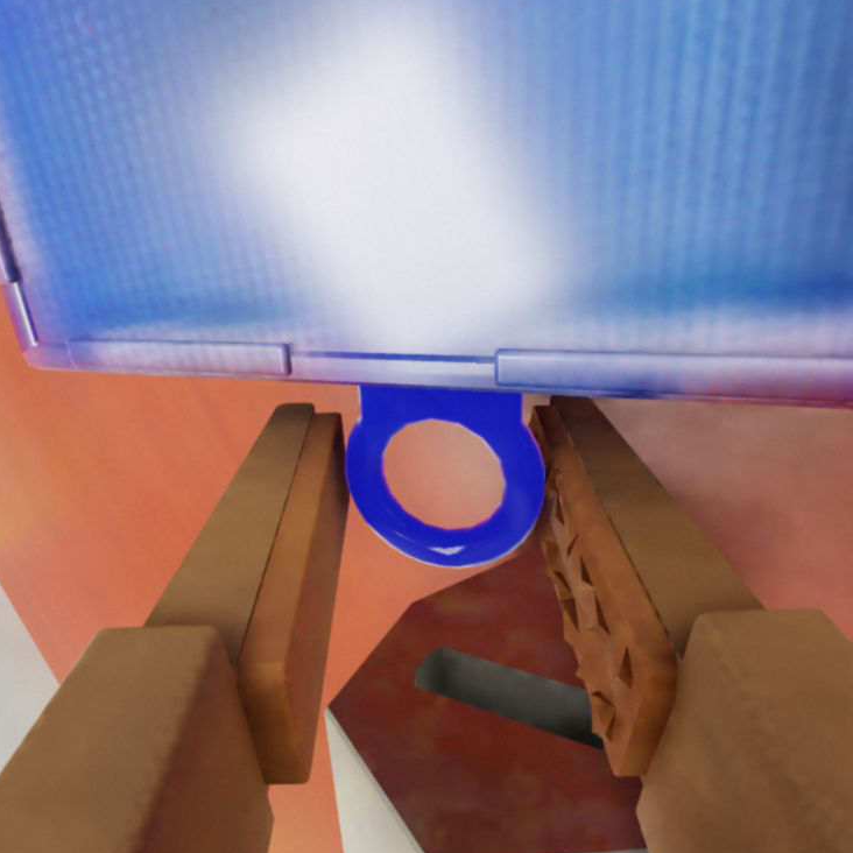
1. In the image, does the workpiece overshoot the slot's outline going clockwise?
No.
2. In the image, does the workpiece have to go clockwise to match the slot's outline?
Yes.
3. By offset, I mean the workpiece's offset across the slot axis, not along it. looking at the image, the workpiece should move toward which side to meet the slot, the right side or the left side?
the right side
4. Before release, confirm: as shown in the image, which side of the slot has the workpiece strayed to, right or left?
Left
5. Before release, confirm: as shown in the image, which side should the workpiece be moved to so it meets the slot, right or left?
Right
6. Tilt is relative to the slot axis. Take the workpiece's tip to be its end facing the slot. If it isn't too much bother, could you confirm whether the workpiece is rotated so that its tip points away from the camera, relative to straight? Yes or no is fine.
Yes
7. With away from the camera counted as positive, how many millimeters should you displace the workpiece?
5 mm
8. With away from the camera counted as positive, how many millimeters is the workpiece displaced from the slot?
-5 mm
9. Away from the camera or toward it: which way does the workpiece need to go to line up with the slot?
away
